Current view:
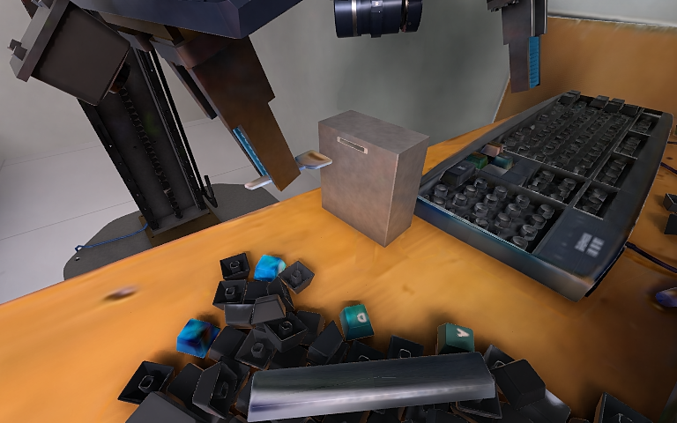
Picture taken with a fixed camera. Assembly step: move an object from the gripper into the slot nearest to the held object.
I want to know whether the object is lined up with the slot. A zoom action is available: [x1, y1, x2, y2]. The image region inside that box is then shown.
[190, 80, 360, 250]
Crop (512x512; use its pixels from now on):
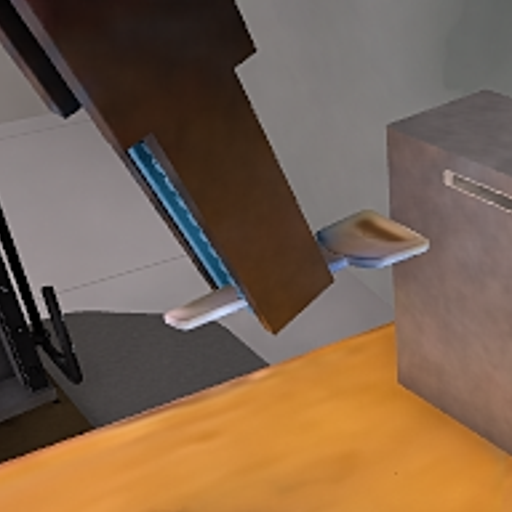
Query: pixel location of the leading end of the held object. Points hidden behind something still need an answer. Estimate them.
(400, 226)
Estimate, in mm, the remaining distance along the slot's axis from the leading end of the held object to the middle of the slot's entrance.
18.6 mm
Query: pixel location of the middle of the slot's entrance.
(488, 194)
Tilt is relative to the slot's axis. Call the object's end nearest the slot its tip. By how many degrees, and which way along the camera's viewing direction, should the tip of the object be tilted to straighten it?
2° toward the camera
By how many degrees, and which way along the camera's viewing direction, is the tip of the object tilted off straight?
2° away from the camera
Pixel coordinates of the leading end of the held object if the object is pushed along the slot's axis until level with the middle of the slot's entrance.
(457, 200)
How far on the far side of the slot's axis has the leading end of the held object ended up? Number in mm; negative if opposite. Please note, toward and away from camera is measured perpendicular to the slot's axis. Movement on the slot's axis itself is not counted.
11.0
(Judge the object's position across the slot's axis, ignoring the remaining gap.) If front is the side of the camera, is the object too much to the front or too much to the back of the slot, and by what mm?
Too much to the back, 11.0 mm.
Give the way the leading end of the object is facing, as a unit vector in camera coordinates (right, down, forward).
[0.69, -0.42, 0.59]
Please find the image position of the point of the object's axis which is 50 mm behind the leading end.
(213, 303)
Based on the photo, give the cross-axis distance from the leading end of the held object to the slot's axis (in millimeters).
11.1 mm
